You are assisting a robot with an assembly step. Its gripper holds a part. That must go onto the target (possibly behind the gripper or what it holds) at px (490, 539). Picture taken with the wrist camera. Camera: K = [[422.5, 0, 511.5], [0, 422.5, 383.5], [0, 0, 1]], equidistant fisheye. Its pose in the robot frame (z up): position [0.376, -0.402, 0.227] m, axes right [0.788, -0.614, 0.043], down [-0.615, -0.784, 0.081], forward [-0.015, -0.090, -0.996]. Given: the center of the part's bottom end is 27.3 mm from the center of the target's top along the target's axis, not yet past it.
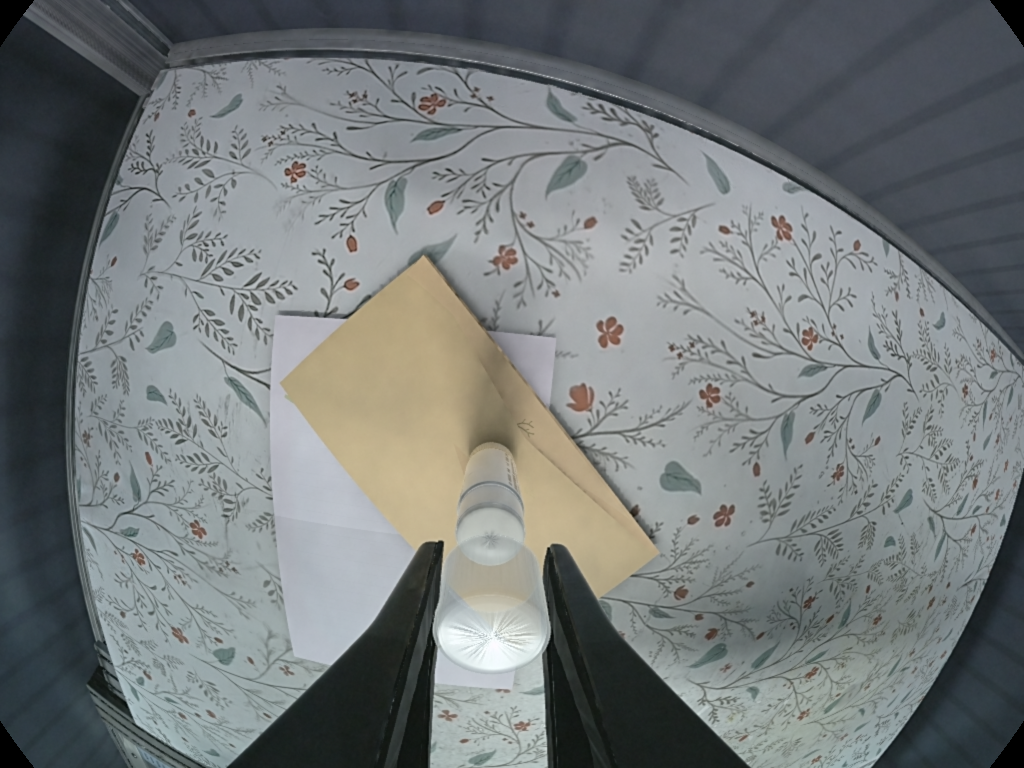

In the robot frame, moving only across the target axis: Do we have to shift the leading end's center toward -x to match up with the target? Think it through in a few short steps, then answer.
Move to the right ≈ -0.4 mm, along [0.78, -0.63, 0.00]
Move away from the viewer ≈ 2.1 mm, along [-0.63, -0.78, 0.00]
x: -0.4 × 0.78 + 2.1 × -0.63 = -1.6 mm
=> Yes

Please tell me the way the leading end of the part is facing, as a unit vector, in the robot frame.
[0.03, 0.03, -1.00]

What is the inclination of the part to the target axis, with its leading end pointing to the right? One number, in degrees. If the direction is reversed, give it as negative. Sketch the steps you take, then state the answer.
Leading end at [491, 576]
20 mm back along its center line: [491, 622]
If it were straight, that would be at [491, 620]
The difference has a component of 0.1 px to the right
At about 4.52 px/mm, that's 0.1 / 4.52 = 0.0 mm
Its tail end leans asin(0.0 / 20) = 0° that way
=> 0

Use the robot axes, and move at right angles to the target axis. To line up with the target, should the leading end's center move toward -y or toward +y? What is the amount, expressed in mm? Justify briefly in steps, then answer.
Move to the right ≈ -0.4 mm, along [0.78, -0.63, 0.00]
Move away from the viewer ≈ 2.1 mm, along [-0.63, -0.78, 0.00]
y: -0.4 × -0.63 + 2.1 × -0.78 = -1.4 mm
=> 1.4 mm -y

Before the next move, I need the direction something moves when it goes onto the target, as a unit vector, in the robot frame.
[0.00, 0.00, -1.00]

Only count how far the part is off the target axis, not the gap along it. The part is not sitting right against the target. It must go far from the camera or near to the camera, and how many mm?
Far from the camera, by 2.1 mm.

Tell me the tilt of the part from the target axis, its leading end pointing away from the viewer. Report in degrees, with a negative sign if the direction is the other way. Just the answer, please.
-2

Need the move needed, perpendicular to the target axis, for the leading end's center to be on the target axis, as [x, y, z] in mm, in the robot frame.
[-1.6, -1.4, 0.0]

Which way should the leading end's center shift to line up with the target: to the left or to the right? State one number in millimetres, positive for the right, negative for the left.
-0.4

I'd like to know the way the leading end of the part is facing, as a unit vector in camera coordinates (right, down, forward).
[-0.04, -0.12, 0.99]

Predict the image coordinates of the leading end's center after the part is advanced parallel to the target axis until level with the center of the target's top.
[491, 533]
